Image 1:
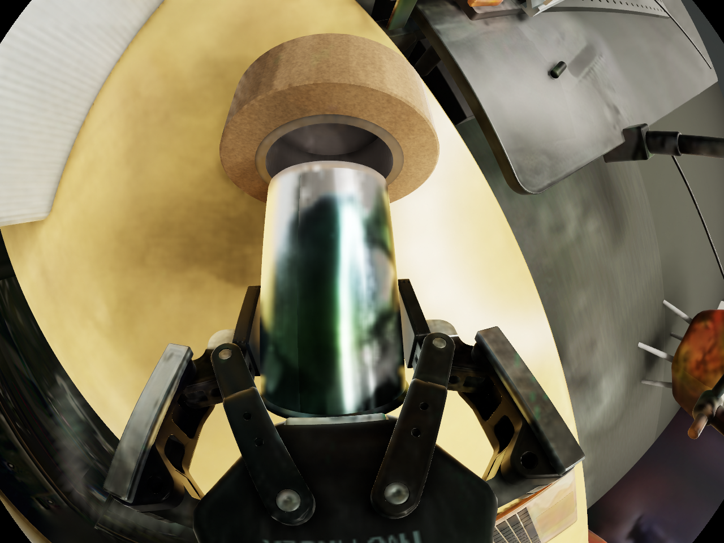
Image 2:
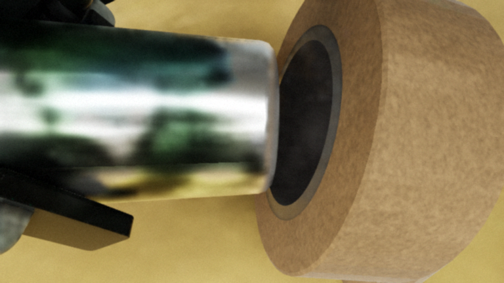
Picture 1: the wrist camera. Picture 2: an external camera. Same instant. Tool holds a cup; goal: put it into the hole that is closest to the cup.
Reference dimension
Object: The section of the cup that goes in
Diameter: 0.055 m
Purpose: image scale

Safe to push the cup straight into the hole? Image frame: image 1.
No. Swing the cup's tail end 14° towards the camera, pivoting on its leading end. Then guide it straight in.
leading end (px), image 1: [328, 180]
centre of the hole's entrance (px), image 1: [329, 166]
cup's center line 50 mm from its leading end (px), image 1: [329, 295]
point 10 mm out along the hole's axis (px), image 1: [329, 185]
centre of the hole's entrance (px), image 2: [291, 123]
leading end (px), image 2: [272, 118]
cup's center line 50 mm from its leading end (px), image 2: [126, 116]
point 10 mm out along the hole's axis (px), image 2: [264, 118]
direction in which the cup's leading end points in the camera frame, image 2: [1.00, 0.01, 0.03]
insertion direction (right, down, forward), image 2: [0.96, 0.16, 0.22]
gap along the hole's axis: 7.2 mm
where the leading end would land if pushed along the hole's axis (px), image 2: [291, 122]
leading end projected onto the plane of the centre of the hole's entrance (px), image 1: [328, 166]

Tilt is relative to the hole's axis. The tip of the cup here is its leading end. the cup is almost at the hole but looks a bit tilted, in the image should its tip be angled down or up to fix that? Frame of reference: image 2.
its tip should be angled down.

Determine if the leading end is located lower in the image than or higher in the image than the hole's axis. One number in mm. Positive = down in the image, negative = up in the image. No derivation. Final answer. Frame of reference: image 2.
-0.4
